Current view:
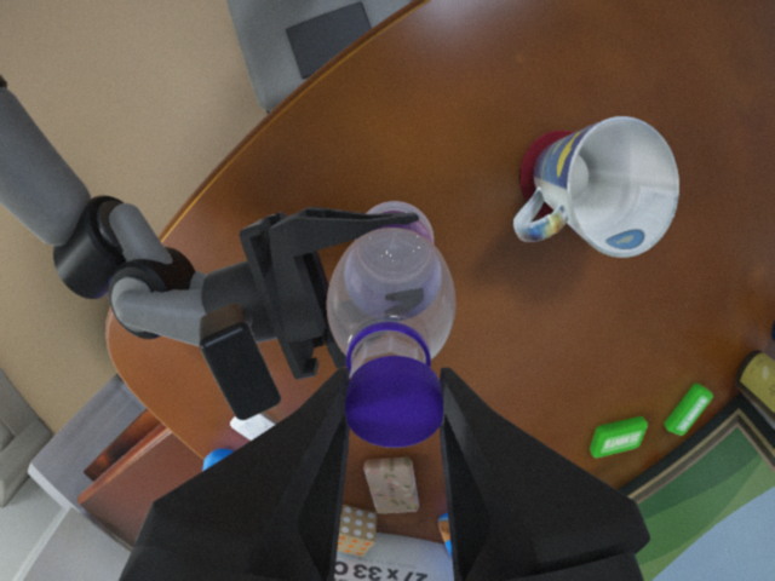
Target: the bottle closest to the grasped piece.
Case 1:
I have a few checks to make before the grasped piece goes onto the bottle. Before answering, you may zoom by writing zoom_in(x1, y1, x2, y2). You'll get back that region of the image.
zoom_in(330, 300, 500, 470)
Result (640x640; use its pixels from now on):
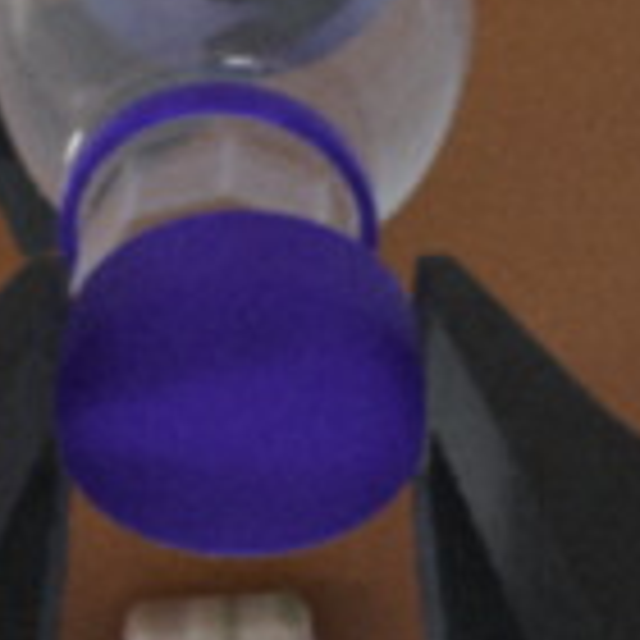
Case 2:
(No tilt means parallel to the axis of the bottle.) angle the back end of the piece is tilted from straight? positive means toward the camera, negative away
-4°
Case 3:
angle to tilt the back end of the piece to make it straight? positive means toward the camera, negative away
+4°
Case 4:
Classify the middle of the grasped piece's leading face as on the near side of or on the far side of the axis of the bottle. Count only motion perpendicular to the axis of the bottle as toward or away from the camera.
far side
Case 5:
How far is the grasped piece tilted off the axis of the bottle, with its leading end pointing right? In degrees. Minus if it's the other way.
-1
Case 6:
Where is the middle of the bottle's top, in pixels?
(215, 305)
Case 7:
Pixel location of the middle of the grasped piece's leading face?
(241, 349)
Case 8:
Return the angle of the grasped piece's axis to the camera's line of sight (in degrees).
41°
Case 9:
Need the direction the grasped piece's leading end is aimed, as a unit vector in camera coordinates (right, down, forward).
[0.01, -0.43, 0.90]
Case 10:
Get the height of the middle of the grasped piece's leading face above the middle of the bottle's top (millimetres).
3 mm
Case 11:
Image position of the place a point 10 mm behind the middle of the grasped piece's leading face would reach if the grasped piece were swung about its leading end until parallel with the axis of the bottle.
(239, 425)
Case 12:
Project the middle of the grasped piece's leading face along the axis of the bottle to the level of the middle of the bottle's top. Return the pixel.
(241, 331)
